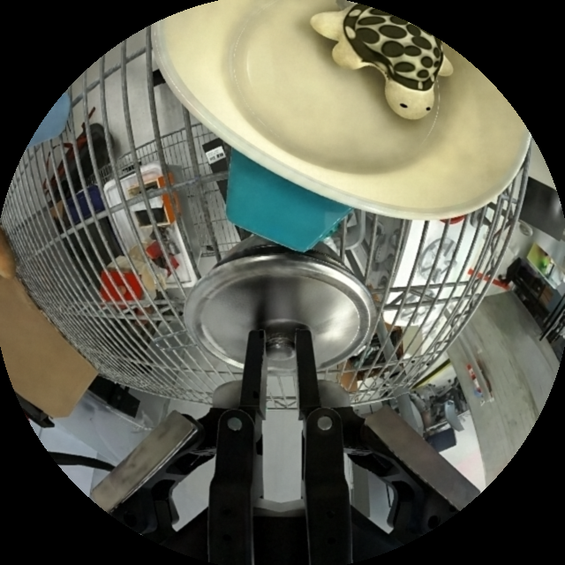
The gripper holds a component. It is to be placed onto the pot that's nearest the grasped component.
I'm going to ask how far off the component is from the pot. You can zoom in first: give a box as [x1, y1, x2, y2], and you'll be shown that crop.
[100, 150, 420, 470]
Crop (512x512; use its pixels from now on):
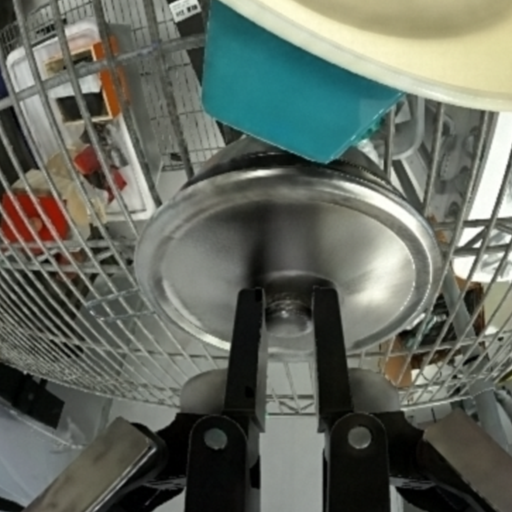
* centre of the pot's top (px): x=290, y=274
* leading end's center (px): x=288, y=298
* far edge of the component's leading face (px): x=286, y=358
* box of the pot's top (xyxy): [157, 153, 423, 339]
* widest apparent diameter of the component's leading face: 306 px
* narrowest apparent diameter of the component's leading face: 194 px
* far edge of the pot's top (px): x=288, y=339
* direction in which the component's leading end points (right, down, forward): [0.00, -0.65, 0.76]
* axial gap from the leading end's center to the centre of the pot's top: 14.6 mm

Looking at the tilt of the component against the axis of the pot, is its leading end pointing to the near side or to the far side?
near side

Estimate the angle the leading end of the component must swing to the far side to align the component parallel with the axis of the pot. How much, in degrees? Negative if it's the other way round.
2

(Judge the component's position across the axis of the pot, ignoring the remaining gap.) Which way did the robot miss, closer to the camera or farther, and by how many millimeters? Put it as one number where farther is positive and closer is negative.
-5.7 mm
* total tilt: 2°
